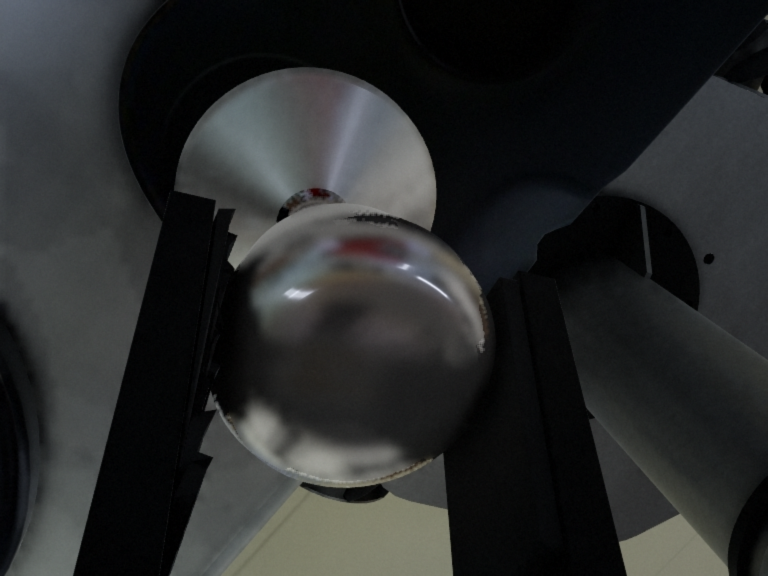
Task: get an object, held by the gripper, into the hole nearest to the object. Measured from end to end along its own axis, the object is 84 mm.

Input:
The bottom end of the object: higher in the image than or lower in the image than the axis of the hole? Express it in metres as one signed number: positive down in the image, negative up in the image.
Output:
-0.009
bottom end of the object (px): (306, 196)

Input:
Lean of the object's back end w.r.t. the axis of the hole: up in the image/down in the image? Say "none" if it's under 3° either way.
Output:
down

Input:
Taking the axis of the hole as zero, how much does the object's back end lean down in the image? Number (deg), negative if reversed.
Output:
4
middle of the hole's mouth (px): (267, 163)
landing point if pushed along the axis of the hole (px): (275, 134)
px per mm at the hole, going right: 3.2

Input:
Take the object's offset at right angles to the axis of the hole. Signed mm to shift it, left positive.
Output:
3 mm

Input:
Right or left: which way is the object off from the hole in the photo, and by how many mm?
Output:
Right, 3 mm
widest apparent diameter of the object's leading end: 257 px
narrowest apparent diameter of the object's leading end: 243 px

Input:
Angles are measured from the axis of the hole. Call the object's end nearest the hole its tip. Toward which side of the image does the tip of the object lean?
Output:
Right

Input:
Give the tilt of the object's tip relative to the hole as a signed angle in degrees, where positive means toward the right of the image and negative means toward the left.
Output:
+2°
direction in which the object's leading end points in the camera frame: [-0.18, -0.41, 0.89]
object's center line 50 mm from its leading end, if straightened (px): (341, 268)
